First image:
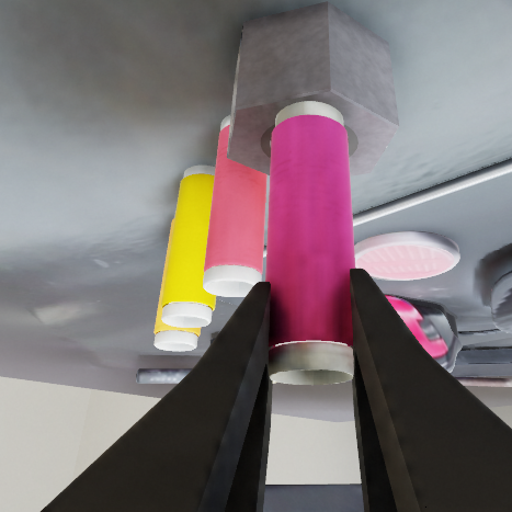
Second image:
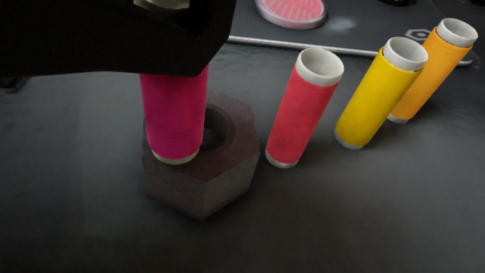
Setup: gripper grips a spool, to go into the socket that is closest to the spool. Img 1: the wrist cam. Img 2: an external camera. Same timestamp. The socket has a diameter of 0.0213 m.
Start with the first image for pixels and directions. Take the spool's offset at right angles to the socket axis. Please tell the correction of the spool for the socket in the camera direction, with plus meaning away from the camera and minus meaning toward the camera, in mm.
+13 mm
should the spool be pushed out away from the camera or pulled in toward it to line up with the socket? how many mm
pushed out away from the camera, 13 mm
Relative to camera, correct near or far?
Far
